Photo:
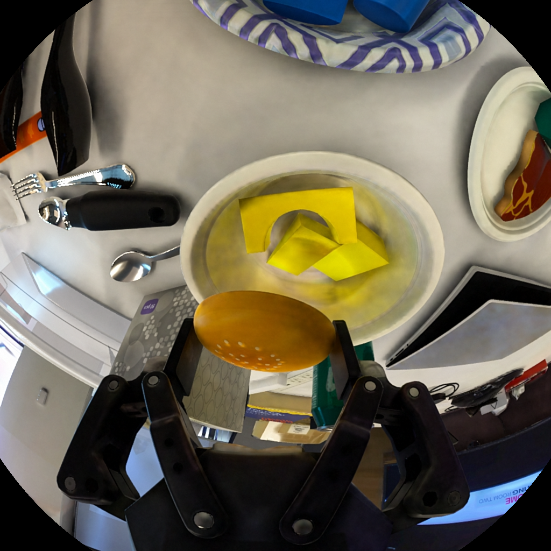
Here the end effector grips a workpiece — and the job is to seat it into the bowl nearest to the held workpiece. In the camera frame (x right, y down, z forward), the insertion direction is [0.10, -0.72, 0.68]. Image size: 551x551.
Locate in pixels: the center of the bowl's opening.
(313, 290)
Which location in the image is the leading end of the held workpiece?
(264, 329)
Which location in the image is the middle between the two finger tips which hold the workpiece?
(264, 322)
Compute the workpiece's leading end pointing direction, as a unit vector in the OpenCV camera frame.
[0.10, -0.78, 0.62]
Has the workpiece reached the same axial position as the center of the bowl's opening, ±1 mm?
no
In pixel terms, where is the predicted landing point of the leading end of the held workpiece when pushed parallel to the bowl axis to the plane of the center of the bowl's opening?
(269, 296)
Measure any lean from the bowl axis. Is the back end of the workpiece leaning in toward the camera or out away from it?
away
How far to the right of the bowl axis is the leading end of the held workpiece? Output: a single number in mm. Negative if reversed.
-25.1
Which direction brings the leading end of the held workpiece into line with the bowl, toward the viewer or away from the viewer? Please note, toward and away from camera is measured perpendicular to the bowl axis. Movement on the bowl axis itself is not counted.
toward
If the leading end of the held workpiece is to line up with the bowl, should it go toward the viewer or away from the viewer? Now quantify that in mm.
7.6 mm toward
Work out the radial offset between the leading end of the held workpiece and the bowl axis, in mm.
26.3
